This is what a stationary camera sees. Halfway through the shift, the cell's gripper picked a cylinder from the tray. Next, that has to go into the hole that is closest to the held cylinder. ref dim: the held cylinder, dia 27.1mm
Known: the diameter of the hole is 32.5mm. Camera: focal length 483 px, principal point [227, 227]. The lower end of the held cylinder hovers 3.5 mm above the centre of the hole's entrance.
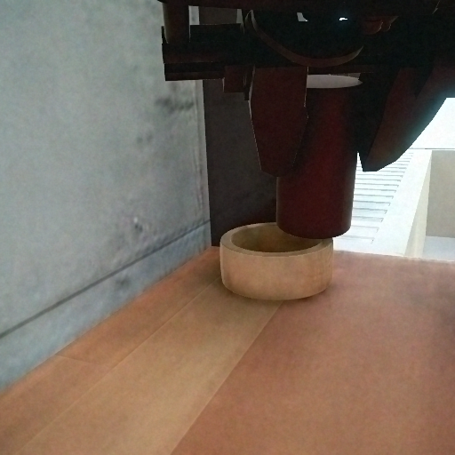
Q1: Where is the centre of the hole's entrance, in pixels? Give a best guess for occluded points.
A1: [276, 237]

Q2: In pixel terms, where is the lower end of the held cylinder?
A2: [313, 223]

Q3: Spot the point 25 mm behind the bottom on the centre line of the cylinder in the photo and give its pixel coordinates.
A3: [316, 157]

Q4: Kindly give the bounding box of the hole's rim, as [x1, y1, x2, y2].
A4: [230, 224, 321, 252]

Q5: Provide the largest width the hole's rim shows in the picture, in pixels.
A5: 91 px

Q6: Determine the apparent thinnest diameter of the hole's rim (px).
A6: 27 px

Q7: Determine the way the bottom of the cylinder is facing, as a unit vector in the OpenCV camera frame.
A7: [0.03, 0.90, 0.43]

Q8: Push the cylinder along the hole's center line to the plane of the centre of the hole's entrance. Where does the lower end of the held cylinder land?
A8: [312, 232]

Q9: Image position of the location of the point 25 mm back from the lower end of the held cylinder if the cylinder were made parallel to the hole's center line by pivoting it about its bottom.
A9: [313, 155]

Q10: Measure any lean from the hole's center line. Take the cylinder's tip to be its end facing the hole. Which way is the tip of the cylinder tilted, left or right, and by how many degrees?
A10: Left, 2.0 degrees

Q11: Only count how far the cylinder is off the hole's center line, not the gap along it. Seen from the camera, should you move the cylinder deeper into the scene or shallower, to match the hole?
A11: Shallower

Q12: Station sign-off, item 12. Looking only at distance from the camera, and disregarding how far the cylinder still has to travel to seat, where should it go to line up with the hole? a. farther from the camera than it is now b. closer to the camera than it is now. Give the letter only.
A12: b

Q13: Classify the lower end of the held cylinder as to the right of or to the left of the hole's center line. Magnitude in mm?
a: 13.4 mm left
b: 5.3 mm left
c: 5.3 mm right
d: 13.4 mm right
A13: d

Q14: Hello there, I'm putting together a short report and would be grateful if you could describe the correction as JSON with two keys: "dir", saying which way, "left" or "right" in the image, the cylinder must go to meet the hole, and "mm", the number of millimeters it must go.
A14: {"dir": "left", "mm": 13.4}

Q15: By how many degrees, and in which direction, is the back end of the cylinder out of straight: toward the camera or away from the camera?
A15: 9.2°, toward the camera

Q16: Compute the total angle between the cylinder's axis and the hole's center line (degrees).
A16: 9.4°
